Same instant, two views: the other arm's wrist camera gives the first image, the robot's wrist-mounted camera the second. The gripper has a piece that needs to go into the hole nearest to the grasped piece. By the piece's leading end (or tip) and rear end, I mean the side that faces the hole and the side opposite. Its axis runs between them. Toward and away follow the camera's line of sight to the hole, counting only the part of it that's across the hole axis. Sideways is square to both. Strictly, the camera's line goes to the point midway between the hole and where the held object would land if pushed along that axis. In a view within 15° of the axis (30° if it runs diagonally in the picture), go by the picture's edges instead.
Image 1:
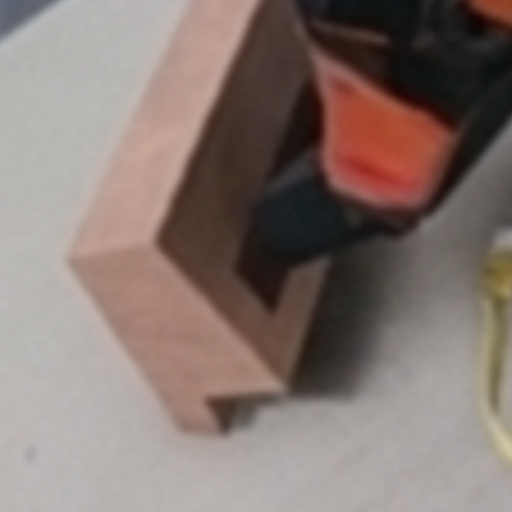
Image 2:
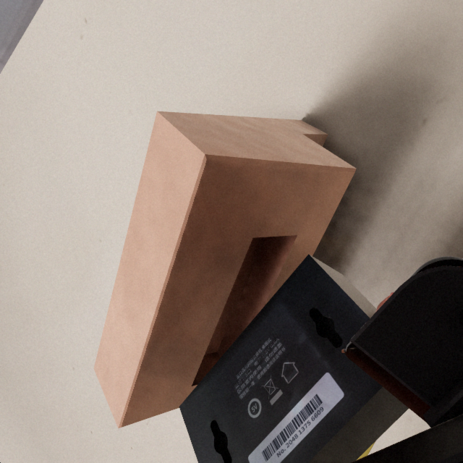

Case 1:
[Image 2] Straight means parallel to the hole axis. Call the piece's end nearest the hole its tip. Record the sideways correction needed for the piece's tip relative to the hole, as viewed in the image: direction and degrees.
Left, 6°
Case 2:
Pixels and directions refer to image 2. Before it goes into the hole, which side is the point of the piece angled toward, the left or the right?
It's angled toward the right.
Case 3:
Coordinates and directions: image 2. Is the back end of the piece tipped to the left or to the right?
left
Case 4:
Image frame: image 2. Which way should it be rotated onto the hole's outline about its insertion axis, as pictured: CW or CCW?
CCW
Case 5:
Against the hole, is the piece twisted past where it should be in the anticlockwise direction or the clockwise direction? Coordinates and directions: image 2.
clockwise
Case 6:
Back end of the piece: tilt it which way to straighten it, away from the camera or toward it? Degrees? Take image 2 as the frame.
Away from the camera, 10°
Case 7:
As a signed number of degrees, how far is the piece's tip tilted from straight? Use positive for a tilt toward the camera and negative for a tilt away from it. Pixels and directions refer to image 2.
-10°
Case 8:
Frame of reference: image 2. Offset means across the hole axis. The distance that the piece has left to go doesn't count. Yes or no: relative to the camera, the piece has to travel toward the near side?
No
